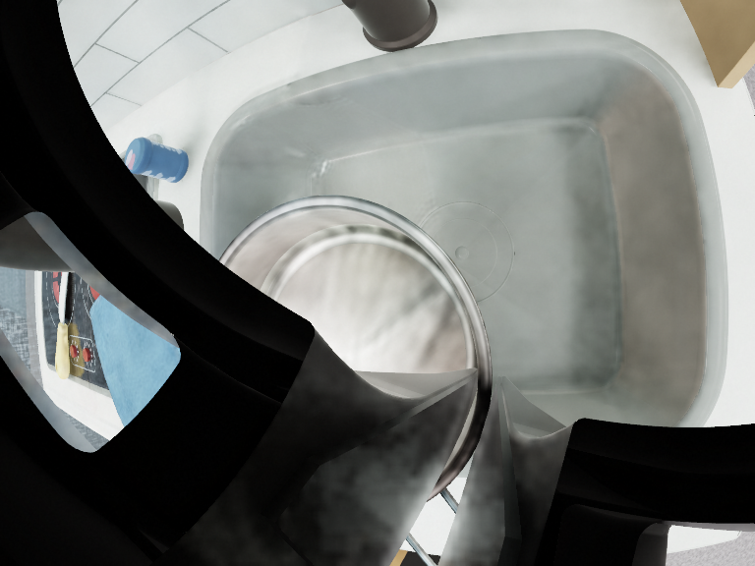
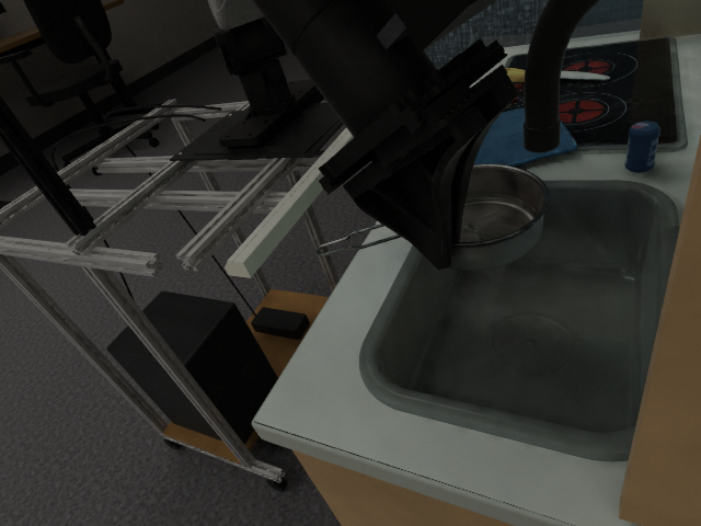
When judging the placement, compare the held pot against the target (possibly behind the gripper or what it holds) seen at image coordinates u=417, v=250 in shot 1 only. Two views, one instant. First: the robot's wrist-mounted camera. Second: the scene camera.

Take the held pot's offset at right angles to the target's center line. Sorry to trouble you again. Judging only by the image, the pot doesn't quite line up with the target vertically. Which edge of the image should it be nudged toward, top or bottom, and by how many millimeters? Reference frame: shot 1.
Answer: Top, 35 mm
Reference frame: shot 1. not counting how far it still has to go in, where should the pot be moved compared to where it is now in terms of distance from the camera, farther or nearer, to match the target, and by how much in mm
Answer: nearer, 22 mm
